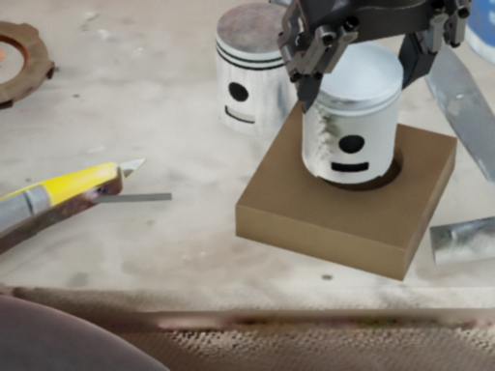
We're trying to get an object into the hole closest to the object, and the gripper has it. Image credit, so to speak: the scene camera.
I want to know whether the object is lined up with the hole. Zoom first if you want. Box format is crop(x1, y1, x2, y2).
crop(240, 20, 440, 220)
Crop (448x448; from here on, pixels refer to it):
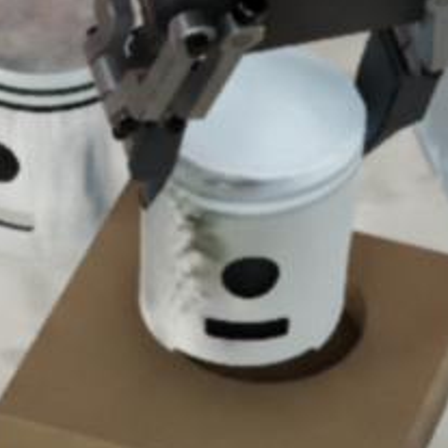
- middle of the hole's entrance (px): [263, 311]
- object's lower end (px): [240, 301]
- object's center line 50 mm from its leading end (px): [250, 161]
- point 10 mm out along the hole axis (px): [265, 284]
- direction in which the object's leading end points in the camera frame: [-0.01, 0.73, 0.69]

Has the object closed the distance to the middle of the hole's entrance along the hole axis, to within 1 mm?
no
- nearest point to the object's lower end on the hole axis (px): [265, 285]
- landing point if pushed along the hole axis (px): [239, 327]

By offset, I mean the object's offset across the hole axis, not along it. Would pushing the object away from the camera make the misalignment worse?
No

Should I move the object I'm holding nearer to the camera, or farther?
I should move it farther.

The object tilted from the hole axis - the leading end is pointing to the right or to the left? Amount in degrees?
left, 1 degree
